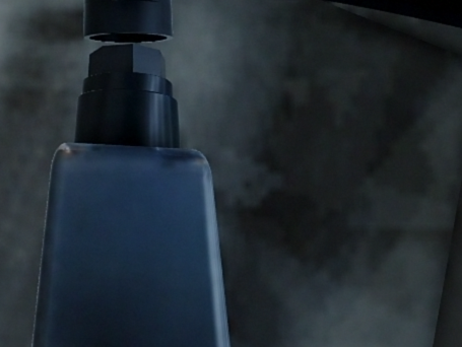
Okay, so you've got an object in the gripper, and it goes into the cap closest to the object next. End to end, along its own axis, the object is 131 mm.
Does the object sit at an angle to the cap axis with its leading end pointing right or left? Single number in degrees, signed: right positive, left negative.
1.2
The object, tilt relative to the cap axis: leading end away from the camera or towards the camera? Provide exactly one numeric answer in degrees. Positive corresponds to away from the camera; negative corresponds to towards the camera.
15.4
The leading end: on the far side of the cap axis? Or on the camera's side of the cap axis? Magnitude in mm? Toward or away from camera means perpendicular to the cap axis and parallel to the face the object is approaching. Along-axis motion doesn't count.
Can't tell exactly from this view: probably between 12.0 mm to the camera's side and 1.0 mm to the far side. A closer look or another angle would help.
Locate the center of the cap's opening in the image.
[127, 38]
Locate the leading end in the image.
[127, 57]
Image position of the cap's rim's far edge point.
[127, 42]
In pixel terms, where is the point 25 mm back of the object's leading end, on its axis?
[126, 139]
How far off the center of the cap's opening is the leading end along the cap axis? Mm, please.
6.4 mm
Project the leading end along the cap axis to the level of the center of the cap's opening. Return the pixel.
[127, 37]
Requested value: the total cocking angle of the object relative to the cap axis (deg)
15.4
